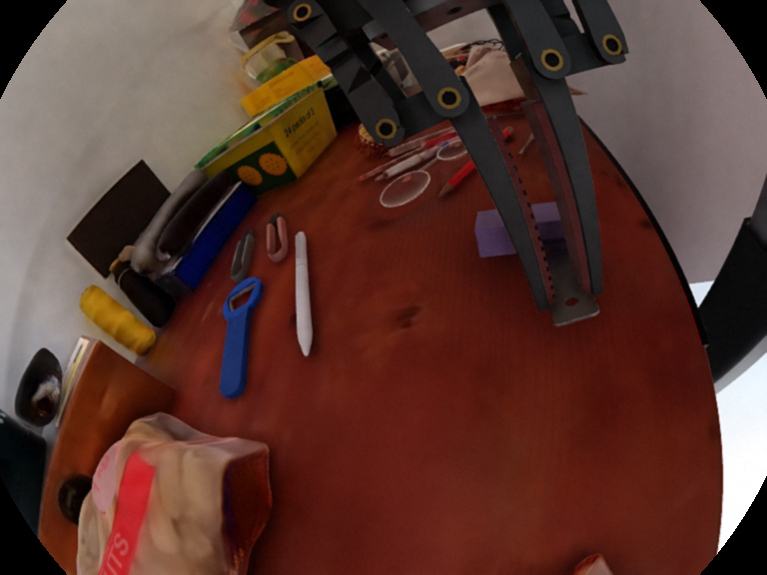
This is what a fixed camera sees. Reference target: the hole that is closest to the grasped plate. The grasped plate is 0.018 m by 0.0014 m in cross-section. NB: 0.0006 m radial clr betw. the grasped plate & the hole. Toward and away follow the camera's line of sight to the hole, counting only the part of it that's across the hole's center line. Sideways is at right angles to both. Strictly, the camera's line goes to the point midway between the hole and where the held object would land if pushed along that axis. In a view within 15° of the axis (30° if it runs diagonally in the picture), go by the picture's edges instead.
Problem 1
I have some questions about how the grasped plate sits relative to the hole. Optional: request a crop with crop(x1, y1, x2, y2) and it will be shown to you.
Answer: crop(500, 210, 640, 350)
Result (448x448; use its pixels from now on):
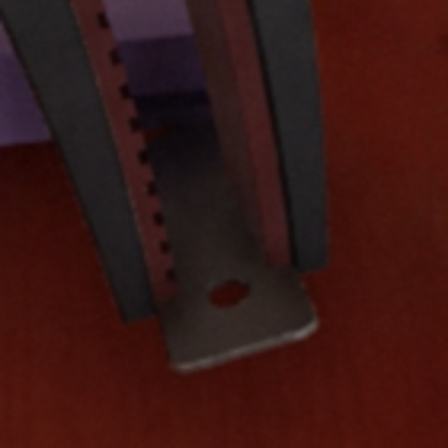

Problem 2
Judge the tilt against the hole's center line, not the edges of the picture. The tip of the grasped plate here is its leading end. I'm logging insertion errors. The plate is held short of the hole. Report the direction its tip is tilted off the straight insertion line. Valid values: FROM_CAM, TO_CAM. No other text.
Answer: TO_CAM
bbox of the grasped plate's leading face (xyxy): [109, 115, 217, 158]

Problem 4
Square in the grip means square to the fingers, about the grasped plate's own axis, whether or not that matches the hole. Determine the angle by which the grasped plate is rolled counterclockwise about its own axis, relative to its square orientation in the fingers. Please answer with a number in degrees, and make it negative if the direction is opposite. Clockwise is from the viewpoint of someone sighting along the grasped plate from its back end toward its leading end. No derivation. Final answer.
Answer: +2
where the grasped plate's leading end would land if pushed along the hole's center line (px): (162, 131)
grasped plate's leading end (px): (163, 137)
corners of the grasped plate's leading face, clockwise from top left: (109, 151), (215, 115), (217, 123), (112, 158)
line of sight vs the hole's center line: 26 degrees

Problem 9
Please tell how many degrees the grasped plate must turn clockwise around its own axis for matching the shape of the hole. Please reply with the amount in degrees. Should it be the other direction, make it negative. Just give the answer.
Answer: +12

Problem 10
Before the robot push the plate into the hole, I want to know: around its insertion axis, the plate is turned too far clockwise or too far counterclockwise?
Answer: Too far counterclockwise

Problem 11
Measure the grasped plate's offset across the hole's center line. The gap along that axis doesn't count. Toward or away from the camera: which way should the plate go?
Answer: Toward the camera

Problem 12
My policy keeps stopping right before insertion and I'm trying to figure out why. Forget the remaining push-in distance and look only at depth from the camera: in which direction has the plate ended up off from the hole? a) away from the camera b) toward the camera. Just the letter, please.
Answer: a
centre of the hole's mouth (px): (151, 102)
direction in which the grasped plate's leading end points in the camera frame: [0.26, -0.58, 0.77]

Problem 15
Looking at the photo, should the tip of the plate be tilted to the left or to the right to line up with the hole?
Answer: To the right.
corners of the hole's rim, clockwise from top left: (88, 101), (211, 88), (212, 104), (90, 117)
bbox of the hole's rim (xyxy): [88, 88, 212, 117]
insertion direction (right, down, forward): [0.33, -0.54, 0.77]
